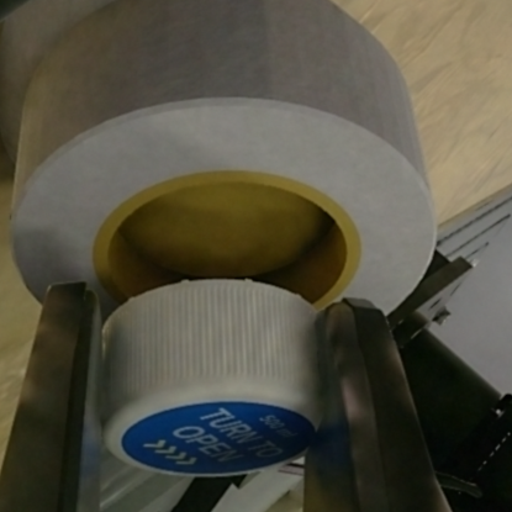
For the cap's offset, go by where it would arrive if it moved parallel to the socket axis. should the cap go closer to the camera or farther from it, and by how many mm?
closer to the camera, 8.5 mm
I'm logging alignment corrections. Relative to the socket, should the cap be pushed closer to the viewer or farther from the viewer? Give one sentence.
It should be pushed closer to the viewer.
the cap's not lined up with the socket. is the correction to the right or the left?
to the right
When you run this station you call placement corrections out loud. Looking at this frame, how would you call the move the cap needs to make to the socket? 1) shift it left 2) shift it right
2
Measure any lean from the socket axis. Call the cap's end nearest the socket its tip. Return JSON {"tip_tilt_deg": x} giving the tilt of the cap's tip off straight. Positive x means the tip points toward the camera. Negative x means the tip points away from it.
{"tip_tilt_deg": 3}
